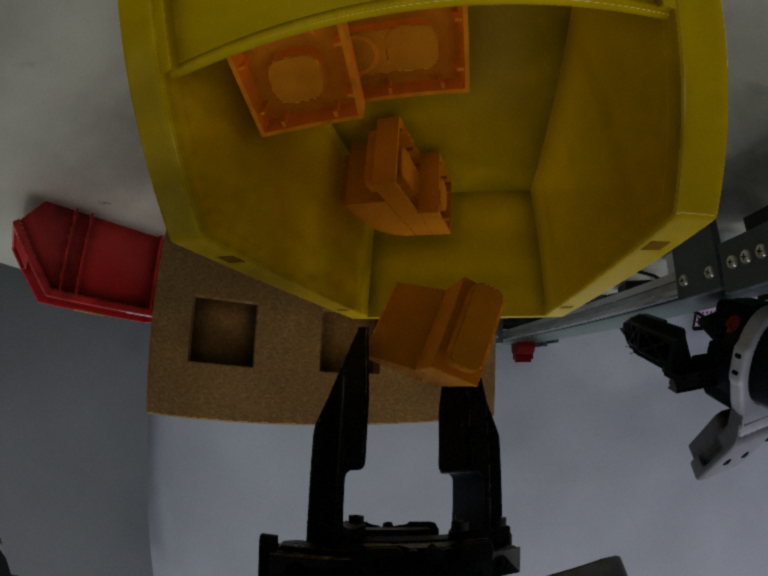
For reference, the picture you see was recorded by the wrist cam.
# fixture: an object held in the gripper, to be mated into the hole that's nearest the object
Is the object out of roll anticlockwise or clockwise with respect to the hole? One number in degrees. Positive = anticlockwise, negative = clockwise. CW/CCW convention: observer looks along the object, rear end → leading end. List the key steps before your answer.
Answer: Across its leading end, its midline runs from (377, 322) to (444, 352)
Matched to the hole, that would run from (374, 336) to (446, 338)
So it's rolled about 22° clockwise
Answer: -22

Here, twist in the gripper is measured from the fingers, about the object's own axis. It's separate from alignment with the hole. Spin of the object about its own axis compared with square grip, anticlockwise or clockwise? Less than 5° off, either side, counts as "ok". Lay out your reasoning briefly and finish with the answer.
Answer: Across its leading end, its midline runs from (377, 322) to (444, 352)
Square in the fingers, that would run from (374, 333) to (446, 341)
So it's rolled about 18° clockwise
Answer: Clockwise

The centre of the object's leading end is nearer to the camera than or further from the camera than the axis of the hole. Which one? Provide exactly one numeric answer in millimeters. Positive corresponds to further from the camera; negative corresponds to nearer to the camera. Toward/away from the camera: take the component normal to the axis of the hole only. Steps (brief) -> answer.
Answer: Leading end at (411, 337), hole at (351, 342)
Gap along the axis ≈ 69.8 mm
Pushed straight in, it lands at (356, 343)
Its miss has a component of 4.5 px further from the camera
Scale that way ≈ 1.63 px/mm
Offset = 4.5 / 1.63 = 2.8 mm
Answer: 2.8

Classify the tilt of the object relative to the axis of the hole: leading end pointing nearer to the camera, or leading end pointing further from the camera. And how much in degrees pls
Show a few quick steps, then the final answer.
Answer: Leading end at (411, 337)
50 mm back along its center line: (454, 315)
If it were straight, that would be at (491, 327)
The difference has a component of 31.2 px nearer to the camera
At about 2.8 px/mm, that's 31.2 / 2.8 = 11.1 mm
Its rear end leans asin(11.1 / 50) = 13° that way, so its leading end points further from the camera
Answer: Further, 13°

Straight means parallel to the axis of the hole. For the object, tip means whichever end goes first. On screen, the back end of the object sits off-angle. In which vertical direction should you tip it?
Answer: Down

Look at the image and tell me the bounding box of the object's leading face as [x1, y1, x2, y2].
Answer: [362, 289, 456, 386]

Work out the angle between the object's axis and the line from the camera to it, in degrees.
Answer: 16°

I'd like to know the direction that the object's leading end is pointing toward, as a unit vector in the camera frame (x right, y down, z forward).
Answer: [-0.16, 0.25, 0.95]
